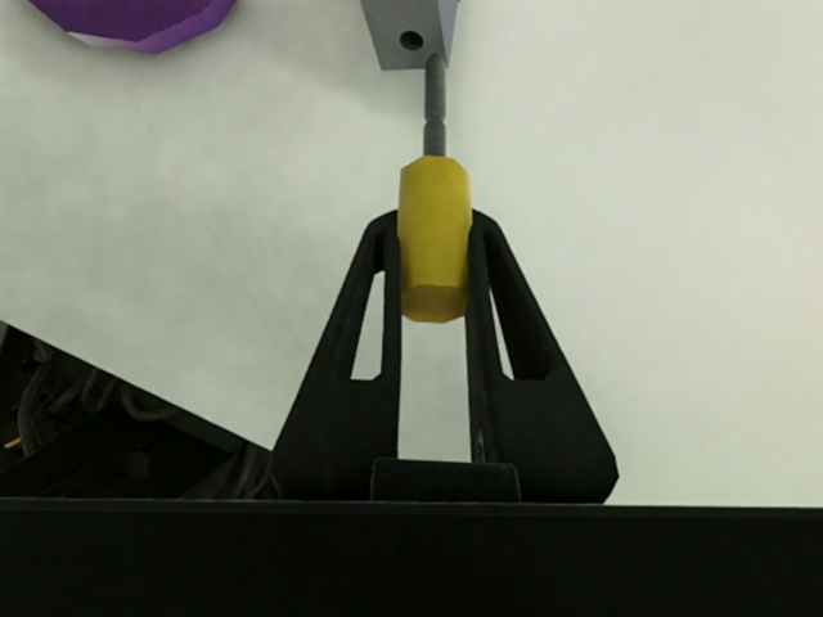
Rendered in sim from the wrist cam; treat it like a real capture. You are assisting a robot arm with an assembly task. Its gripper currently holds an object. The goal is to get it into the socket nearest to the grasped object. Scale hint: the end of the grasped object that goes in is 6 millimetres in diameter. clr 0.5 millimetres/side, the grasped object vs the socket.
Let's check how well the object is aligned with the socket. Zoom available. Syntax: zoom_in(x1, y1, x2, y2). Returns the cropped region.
zoom_in(360, 0, 520, 160)
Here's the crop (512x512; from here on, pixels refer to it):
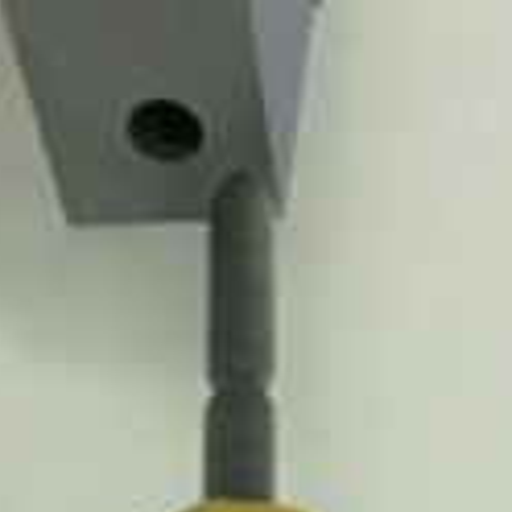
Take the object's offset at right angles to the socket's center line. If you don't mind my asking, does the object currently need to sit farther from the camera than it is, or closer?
closer
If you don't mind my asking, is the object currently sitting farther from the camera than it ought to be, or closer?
farther
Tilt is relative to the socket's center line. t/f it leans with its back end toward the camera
true
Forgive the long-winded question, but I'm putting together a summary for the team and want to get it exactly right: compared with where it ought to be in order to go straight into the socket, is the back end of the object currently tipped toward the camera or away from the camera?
Toward
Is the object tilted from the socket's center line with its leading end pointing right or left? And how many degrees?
Left, 5°
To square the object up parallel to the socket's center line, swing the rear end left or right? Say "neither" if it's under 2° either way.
Left
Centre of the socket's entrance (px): (165, 131)
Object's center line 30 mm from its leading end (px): (239, 419)
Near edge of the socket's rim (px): (169, 100)
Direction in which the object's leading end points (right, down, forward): [0.03, -0.88, 0.48]
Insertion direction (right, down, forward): [0.13, -0.94, 0.32]
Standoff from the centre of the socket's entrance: 3 mm
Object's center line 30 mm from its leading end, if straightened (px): (200, 460)
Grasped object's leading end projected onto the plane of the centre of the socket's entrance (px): (245, 161)
